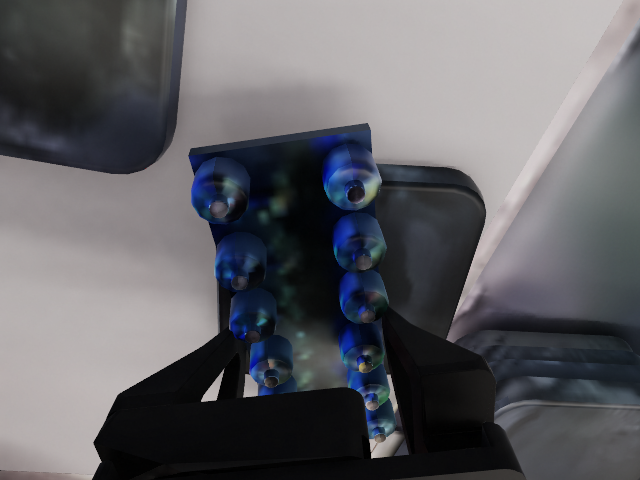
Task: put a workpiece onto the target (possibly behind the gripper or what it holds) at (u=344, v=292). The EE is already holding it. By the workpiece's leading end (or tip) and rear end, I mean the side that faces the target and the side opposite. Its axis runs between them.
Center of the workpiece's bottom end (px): [309, 309]
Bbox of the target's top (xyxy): [215, 172, 499, 377]
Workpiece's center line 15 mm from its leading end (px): [312, 334]
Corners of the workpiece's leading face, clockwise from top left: [190, 148], [367, 122], [384, 410], [273, 426]
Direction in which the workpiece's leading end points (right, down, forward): [-0.09, -0.58, 0.81]
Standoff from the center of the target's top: 8.9 mm
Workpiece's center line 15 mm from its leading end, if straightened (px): [312, 333]
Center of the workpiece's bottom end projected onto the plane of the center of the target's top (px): [308, 296]
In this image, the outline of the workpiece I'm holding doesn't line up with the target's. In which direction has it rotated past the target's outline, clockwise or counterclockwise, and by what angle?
Counterclockwise, 12°.
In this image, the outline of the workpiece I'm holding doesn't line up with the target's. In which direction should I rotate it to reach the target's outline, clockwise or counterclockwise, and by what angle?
Clockwise, 12°.
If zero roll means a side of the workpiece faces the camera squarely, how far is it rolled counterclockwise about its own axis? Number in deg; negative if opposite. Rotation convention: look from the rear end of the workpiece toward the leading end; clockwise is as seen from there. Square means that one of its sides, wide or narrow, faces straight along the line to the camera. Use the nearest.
3
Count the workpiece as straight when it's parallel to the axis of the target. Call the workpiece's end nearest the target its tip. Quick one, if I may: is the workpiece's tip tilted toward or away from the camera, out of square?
Toward
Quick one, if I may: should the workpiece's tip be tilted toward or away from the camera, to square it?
Away
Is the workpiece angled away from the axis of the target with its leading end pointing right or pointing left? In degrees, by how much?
1 deg right
